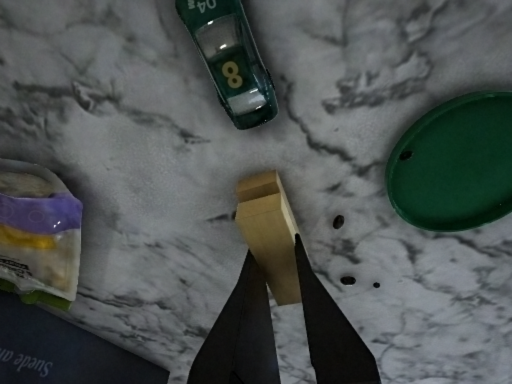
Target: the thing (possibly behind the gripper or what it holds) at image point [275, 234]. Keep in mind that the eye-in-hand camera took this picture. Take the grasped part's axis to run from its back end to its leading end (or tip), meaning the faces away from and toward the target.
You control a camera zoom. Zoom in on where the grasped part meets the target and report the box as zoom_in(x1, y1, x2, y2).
zoom_in(160, 140, 350, 330)
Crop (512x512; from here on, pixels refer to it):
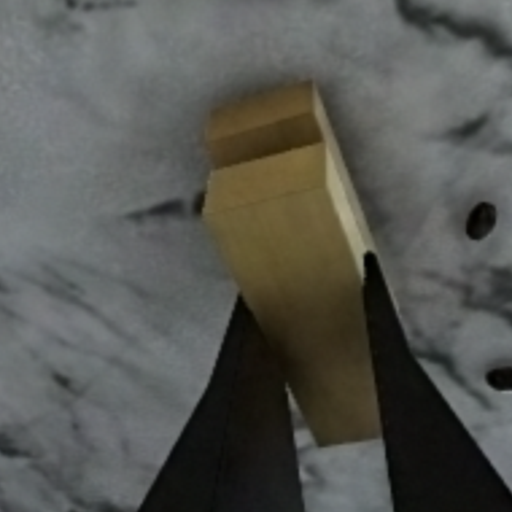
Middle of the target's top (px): (312, 254)
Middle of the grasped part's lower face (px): (321, 285)
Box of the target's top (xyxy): [200, 108, 406, 370]
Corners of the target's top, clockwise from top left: (200, 142), (315, 108), (406, 349), (310, 370)
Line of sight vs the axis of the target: 41°
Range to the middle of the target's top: 18.1 cm
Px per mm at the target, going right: 4.3
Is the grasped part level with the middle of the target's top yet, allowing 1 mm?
No
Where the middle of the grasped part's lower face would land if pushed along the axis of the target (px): (320, 261)
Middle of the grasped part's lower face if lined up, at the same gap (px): (313, 278)
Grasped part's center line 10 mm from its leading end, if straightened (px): (322, 317)
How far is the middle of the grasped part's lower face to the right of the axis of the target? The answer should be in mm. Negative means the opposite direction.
1.9
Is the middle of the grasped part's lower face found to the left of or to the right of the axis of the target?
Right
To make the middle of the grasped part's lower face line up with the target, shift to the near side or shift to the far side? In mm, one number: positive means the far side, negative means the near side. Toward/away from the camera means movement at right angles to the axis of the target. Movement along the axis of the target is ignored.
-2.0
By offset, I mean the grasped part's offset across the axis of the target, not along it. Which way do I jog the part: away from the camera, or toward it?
toward
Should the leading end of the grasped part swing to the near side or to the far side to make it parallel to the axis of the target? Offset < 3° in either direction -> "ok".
ok
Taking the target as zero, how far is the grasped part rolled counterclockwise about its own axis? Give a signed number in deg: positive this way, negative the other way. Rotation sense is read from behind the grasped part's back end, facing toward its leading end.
-1
